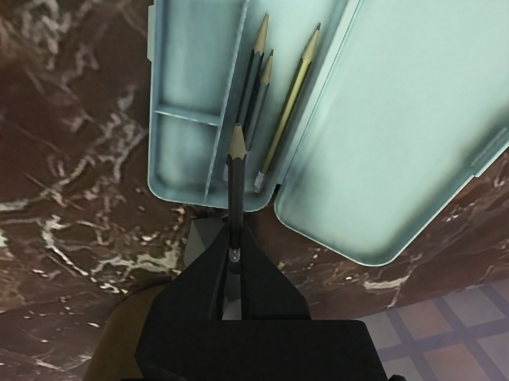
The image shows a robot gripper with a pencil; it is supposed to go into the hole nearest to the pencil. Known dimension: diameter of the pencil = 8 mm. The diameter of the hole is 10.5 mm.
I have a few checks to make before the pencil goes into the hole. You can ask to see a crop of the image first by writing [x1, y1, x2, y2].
[170, 190, 270, 290]
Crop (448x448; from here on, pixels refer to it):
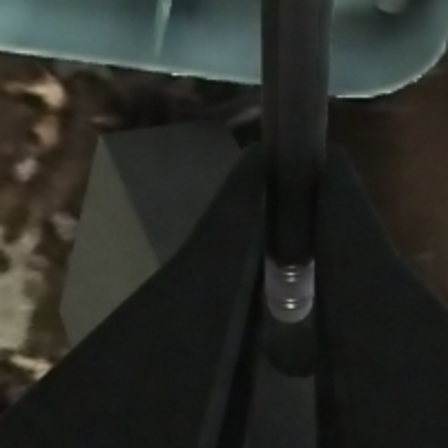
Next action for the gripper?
Swing the pencil's rear end 10° right and 16° away from the camera, pivoting on its leading end. Shift the pencil 3.5 mm right. Then guide it straight in.
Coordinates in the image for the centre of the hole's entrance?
(294, 349)
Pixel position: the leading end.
(290, 304)
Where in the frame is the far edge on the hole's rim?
(304, 325)
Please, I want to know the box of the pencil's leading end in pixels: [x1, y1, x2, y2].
[267, 284, 312, 325]
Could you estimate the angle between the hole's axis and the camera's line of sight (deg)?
39°
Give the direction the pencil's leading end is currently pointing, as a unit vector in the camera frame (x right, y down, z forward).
[-0.07, 0.69, 0.72]
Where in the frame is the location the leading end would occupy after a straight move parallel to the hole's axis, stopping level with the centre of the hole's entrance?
(275, 338)
